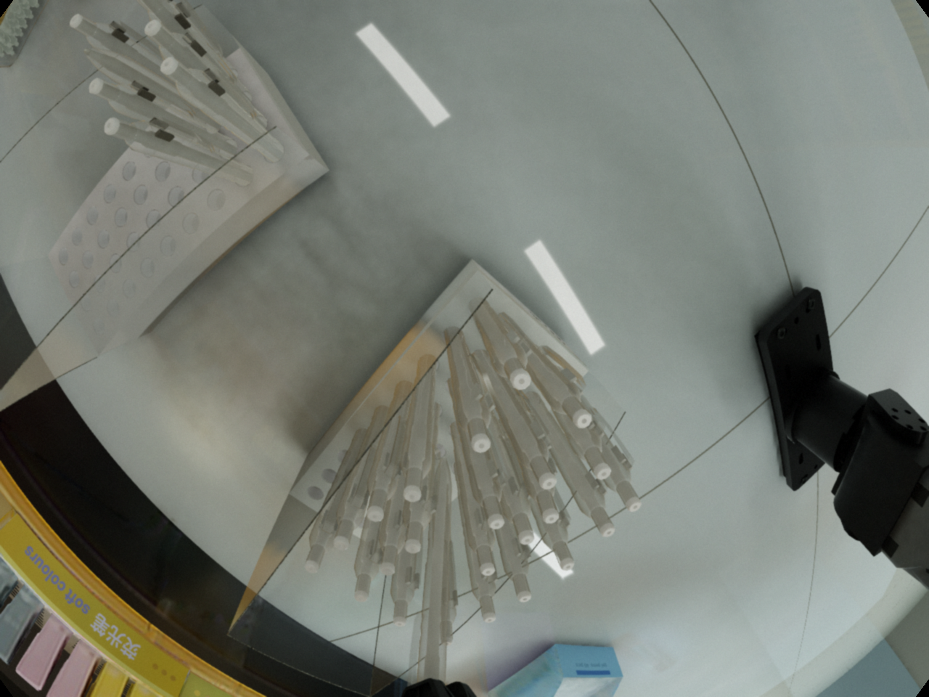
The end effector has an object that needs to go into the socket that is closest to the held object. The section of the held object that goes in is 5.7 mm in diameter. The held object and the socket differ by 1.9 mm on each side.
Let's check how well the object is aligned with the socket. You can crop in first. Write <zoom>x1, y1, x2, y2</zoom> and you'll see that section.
<zoom>380, 390, 490, 500</zoom>
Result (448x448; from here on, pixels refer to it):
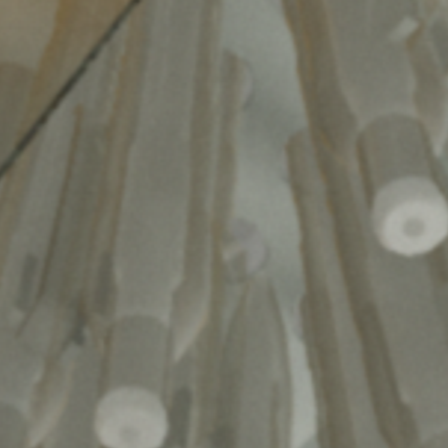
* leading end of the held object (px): (260, 272)
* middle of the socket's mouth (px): (228, 251)
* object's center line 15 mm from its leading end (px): (254, 361)
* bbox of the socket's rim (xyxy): [191, 220, 265, 281]
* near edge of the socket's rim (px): (228, 220)
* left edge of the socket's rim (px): (190, 250)
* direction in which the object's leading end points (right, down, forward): [0.01, -0.47, 0.88]
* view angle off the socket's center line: 34°
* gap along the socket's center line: 11.0 mm
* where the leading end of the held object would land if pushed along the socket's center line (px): (260, 223)
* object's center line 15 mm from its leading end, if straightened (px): (261, 345)
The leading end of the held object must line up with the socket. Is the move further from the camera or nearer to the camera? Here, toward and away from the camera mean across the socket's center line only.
further
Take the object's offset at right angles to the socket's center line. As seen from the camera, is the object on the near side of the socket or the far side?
near
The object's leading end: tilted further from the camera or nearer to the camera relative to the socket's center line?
nearer
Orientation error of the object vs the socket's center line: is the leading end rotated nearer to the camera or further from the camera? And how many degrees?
9° nearer
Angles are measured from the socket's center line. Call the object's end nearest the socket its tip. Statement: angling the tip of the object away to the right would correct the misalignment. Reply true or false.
false
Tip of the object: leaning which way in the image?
Right
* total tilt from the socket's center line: 10°
